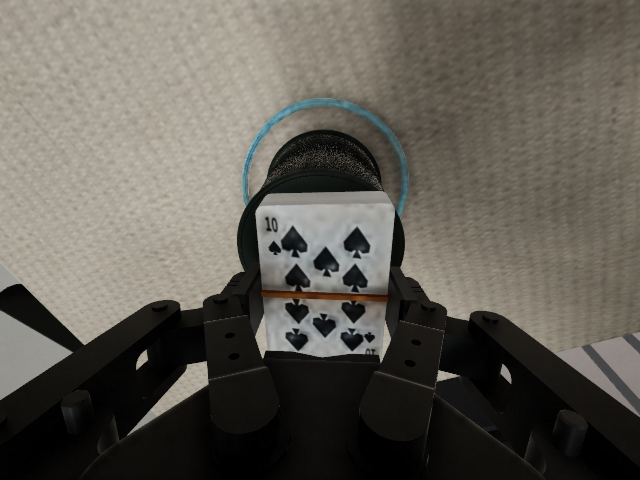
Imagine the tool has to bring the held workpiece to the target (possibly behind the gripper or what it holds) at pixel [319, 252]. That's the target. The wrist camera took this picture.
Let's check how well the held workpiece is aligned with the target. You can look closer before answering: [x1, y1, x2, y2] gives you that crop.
[200, 90, 490, 380]
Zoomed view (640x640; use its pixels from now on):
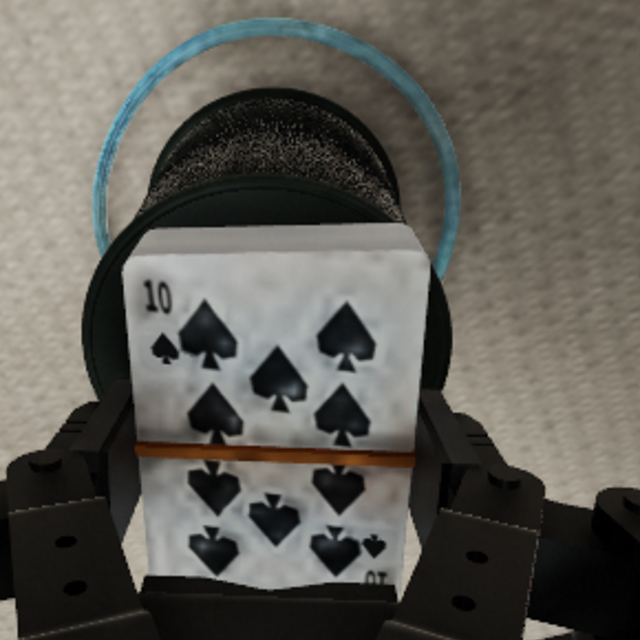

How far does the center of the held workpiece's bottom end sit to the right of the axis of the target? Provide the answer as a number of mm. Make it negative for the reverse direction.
+3.6

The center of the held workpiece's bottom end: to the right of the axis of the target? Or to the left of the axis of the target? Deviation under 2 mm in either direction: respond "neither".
right

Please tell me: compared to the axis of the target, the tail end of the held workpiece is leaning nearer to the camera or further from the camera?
nearer

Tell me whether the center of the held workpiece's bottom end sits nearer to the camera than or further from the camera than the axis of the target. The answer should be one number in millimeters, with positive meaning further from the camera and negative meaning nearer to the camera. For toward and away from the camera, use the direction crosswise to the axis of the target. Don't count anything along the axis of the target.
+7.5

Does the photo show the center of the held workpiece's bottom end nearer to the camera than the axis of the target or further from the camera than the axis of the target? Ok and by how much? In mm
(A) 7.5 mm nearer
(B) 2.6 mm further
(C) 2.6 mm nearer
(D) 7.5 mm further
D

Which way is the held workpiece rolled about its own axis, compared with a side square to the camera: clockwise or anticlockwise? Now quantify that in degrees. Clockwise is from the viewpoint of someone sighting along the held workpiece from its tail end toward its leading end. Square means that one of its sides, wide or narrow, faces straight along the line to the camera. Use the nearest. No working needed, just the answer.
3 degrees anticlockwise

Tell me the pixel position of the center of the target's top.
(264, 357)

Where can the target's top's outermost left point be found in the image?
(79, 345)

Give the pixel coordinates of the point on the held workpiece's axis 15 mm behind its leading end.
(276, 445)

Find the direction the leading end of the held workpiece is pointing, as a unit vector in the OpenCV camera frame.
[0.04, -0.40, 0.91]

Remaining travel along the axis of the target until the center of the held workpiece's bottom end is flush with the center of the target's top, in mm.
9.0 mm

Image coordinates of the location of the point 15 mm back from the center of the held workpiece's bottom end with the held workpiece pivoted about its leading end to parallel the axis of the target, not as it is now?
(275, 450)

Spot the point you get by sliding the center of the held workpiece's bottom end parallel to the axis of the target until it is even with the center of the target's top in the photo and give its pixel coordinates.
(278, 386)
